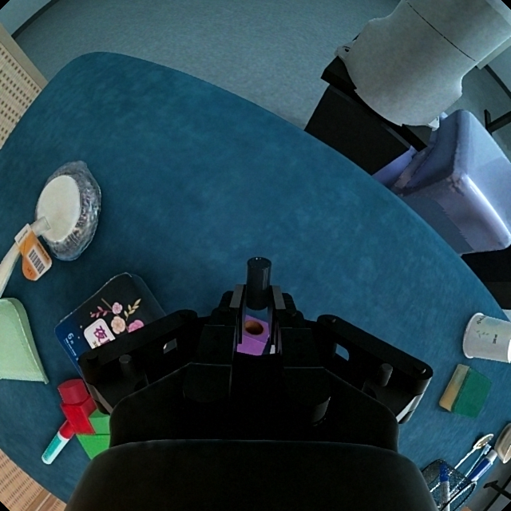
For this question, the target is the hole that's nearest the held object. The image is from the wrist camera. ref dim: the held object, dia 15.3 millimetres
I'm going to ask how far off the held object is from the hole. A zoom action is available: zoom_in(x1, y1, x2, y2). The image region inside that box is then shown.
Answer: zoom_in(170, 230, 350, 410)
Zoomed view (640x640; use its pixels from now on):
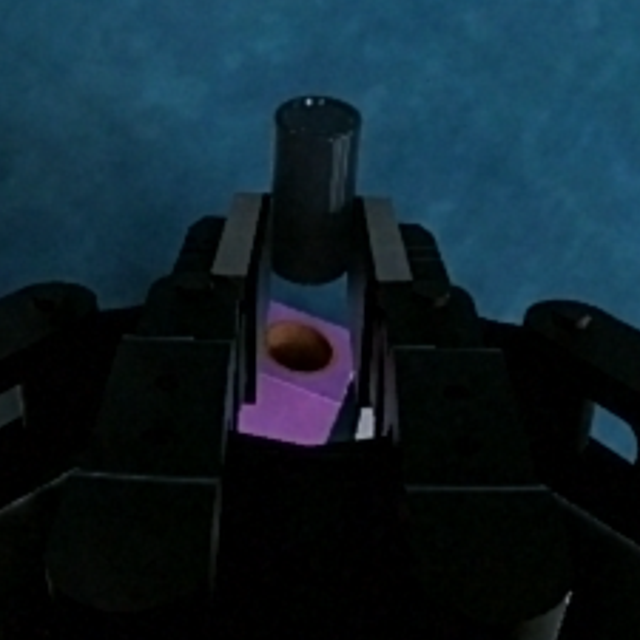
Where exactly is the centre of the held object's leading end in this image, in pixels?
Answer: (308, 260)
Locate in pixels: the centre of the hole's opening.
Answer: (298, 347)
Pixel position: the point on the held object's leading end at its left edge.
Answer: (269, 253)
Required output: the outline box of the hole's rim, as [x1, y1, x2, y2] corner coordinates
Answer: [264, 323, 332, 372]
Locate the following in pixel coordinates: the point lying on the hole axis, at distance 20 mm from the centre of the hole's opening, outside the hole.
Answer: (321, 281)
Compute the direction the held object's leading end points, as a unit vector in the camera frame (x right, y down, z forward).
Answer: [-0.05, 0.89, 0.45]
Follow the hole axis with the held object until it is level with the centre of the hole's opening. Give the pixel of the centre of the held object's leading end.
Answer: (266, 389)
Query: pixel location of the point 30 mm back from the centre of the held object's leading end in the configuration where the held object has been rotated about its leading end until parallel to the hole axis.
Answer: (351, 125)
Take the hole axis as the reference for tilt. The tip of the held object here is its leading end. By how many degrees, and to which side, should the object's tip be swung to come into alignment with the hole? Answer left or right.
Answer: 11 degrees, left
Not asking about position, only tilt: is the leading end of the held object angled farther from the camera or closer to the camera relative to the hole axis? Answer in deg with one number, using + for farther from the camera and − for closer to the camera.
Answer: +3
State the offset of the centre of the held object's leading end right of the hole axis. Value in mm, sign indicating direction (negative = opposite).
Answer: -3.8
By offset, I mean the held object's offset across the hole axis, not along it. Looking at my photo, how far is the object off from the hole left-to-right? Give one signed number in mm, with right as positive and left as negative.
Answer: -3.8 mm
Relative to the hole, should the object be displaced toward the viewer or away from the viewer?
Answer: Away from the viewer
